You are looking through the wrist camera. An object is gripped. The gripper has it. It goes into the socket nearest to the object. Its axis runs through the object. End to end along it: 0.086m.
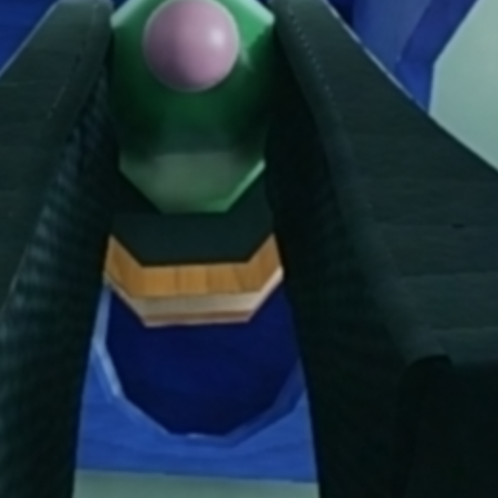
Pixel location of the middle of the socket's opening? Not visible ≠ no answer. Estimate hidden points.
(207, 303)
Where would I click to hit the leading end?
(194, 195)
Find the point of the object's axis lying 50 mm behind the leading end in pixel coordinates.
(192, 120)
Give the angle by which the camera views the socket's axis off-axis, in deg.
5°
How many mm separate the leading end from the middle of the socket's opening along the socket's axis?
Can't tell exactly when looking along the axis: about 21 to 43 mm. A side view would settle it.
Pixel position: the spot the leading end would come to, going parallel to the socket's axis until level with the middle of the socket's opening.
(194, 225)
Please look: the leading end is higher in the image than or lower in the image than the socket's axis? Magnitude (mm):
Higher, 14.1 mm
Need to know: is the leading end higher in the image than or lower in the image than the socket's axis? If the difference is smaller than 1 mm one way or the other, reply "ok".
Higher
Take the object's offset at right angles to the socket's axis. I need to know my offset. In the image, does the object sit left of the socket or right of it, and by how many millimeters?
Left of it, 3.0 mm
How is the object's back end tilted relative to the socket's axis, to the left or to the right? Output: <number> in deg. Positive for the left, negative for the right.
1
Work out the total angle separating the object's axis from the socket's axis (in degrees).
1°
